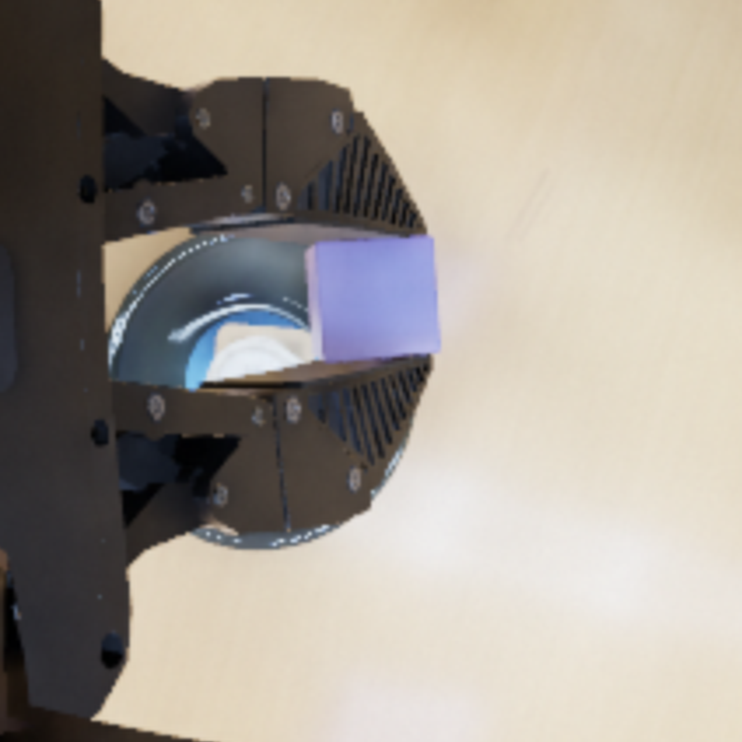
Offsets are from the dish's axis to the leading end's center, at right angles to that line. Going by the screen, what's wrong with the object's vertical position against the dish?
It's high

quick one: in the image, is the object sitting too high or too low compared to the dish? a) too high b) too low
a

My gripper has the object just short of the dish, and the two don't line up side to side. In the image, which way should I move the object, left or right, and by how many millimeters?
Left, 25.3 mm

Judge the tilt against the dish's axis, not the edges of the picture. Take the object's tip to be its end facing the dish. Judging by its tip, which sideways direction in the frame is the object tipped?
Right

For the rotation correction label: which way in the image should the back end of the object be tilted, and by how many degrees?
Right, 4°
